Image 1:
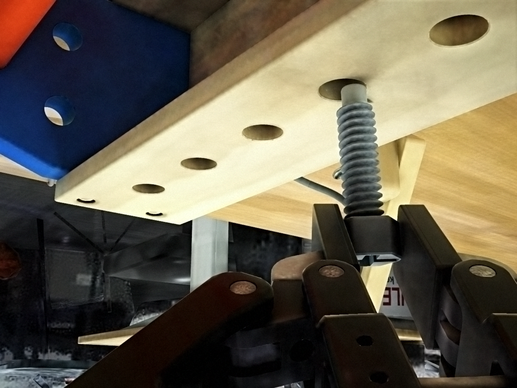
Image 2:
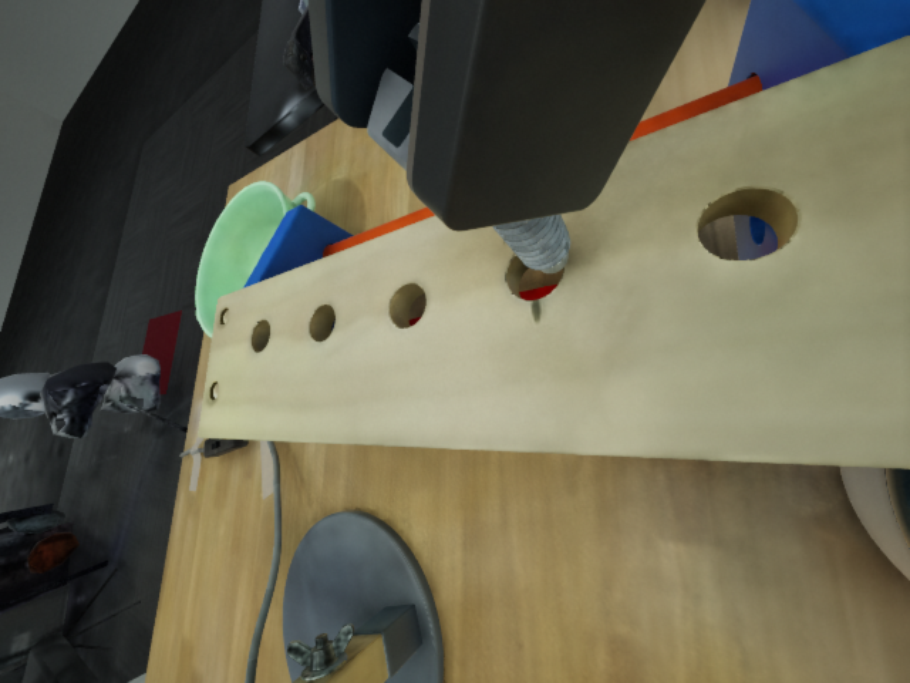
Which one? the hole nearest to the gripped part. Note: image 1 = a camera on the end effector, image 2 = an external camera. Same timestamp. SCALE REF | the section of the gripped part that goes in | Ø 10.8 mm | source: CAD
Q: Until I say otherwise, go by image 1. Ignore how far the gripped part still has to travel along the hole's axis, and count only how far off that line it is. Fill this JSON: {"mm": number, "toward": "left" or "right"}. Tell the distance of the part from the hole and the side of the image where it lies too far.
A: {"mm": 3.2, "toward": "right"}

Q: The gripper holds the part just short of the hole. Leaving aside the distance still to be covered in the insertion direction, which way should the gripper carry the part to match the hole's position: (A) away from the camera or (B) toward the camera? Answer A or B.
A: A

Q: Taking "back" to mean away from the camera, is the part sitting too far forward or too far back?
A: too far forward
